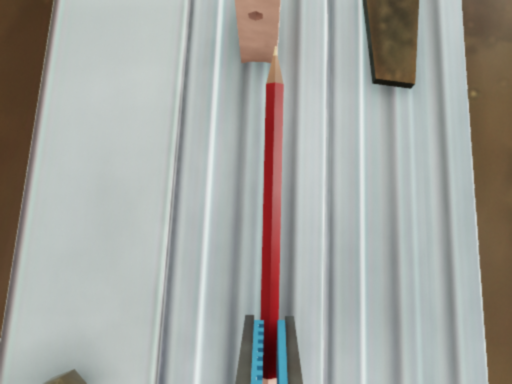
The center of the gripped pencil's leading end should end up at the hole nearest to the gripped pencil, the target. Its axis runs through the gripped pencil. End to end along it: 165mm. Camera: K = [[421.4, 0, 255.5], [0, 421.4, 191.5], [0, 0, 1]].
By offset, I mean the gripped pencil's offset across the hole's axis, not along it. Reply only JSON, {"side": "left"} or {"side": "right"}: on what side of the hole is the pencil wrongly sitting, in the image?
{"side": "right"}
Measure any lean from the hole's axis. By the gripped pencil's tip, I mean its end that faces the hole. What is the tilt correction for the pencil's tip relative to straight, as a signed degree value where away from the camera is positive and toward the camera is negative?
+9°
